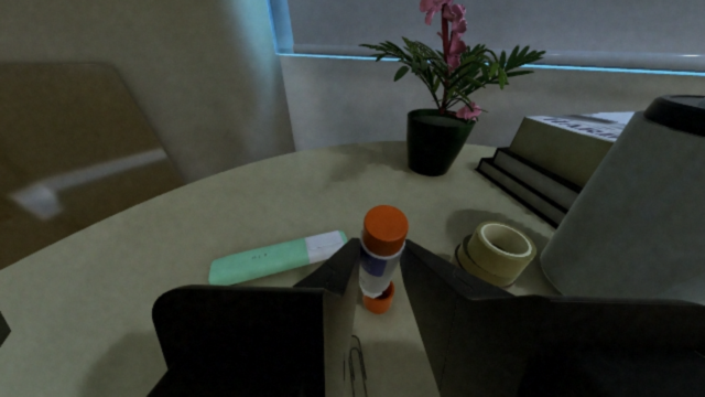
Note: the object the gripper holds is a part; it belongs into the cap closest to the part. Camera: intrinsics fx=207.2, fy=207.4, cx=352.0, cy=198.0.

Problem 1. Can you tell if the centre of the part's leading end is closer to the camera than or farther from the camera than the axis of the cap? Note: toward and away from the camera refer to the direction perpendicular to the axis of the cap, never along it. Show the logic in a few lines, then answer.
Bottom at (372, 285), cap at (379, 286)
Gap along the axis ≈ 3.9 mm
Pushed straight in, it lands at (371, 288)
Its miss has a component of 3.2 px closer to the camera
Scale that way ≈ 1.31 px/mm
Offset = 3.2 / 1.31 = 2.4 mm
Final answer: Closer
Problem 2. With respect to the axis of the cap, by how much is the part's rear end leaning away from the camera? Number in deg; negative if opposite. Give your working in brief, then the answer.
If it were straight, the part would be seen about 31° from end-on
It's seen about 19° from end-on
Its rear end leans 31 - 19 = 12° closer to the camera, so its bottom points farther from the camera
Final answer: -12
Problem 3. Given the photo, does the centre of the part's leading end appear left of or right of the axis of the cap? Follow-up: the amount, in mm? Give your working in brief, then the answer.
Bottom at (372, 285), cap at (379, 286)
Gap along the axis ≈ 3.9 mm
Pushed straight in, it lands at (371, 288)
Its miss has a component of 7.3 px left
Scale that way ≈ 1.44 px/mm
Offset = 7.3 / 1.44 = 5.1 mm
Final answer: Left, 5.1 mm
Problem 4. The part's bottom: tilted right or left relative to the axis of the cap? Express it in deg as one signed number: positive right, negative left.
-2
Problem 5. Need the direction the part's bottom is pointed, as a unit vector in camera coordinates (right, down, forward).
[0.00, 0.65, 0.76]
